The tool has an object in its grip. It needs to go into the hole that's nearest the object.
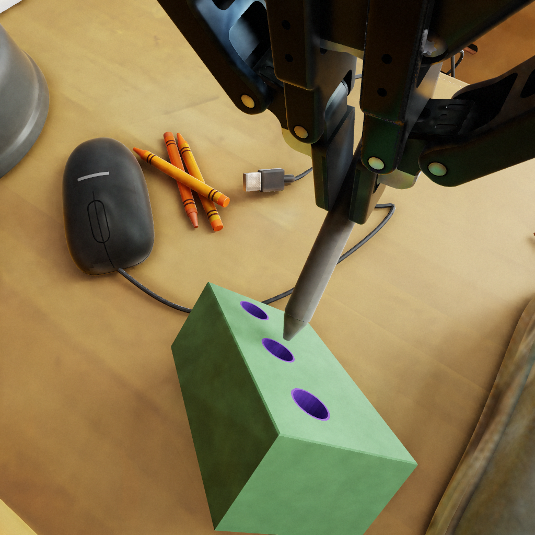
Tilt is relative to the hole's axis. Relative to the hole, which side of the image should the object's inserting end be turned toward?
Left
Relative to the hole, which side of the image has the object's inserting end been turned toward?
Right
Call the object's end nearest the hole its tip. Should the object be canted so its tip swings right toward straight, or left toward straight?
Left
